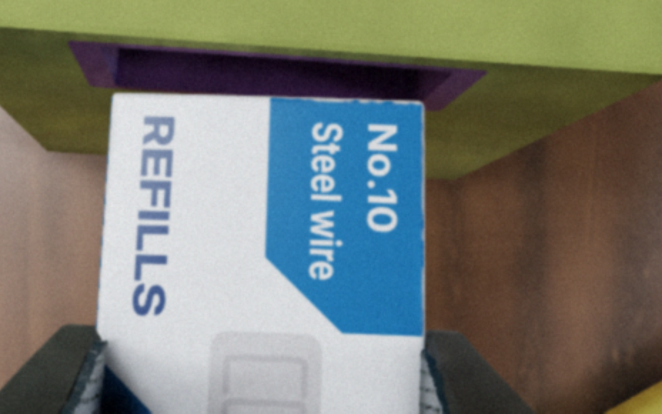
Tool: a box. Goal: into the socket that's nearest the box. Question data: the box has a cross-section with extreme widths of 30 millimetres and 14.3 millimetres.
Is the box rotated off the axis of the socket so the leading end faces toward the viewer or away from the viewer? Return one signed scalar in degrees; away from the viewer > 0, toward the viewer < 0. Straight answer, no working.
1
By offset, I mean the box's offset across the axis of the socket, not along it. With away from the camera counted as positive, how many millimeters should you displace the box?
4 mm
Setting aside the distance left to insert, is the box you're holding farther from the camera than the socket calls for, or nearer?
Nearer
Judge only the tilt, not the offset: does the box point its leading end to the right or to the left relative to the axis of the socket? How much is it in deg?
2° left
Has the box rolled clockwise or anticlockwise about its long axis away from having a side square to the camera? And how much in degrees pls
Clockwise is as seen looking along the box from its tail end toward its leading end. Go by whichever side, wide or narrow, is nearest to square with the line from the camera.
1° anticlockwise
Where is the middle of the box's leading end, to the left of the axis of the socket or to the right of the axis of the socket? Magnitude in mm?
0 mm
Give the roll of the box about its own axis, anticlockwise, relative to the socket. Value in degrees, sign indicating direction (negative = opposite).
4
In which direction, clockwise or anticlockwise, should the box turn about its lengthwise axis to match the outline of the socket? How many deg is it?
4° clockwise
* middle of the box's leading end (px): (267, 109)
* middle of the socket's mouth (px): (271, 79)
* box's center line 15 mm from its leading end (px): (263, 258)
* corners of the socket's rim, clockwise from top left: (99, 45), (455, 71), (416, 107), (115, 85)
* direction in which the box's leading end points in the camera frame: [0.04, -0.97, 0.23]
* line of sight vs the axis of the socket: 78°
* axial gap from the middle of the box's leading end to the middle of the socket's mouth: 4 mm
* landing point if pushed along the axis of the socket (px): (270, 71)
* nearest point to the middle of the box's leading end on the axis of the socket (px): (269, 116)
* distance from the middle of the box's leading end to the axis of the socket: 4 mm
